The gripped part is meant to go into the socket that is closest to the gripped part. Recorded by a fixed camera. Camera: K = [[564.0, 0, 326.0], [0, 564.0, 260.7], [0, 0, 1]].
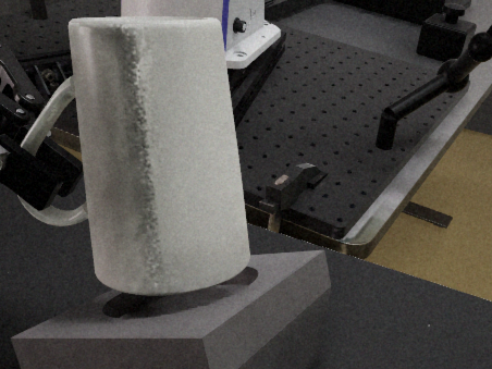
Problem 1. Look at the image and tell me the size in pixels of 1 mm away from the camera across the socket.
0.4
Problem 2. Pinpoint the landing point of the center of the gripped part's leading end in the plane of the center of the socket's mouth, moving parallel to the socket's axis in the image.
(181, 289)
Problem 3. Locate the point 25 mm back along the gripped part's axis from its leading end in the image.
(170, 220)
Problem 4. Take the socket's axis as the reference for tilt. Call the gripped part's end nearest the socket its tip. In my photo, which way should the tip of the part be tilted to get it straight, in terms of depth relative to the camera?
Toward the camera
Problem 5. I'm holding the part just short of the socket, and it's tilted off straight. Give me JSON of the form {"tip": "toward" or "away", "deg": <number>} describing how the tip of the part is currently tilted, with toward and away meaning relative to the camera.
{"tip": "away", "deg": 13}
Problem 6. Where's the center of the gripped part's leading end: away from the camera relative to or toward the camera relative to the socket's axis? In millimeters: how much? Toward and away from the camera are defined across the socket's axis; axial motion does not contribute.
Unclear from this view: somewhere between 6 mm toward and 5 mm away. I'd look again from closer, or from another side.
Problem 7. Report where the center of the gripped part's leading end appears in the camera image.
(175, 261)
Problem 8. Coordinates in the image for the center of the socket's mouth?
(182, 289)
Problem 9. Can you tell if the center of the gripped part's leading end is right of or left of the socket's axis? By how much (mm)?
0 mm
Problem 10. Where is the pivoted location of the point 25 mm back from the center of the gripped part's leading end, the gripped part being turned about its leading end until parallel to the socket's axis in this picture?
(164, 218)
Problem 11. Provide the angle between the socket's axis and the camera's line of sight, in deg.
76
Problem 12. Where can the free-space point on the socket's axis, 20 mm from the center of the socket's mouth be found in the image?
(174, 255)
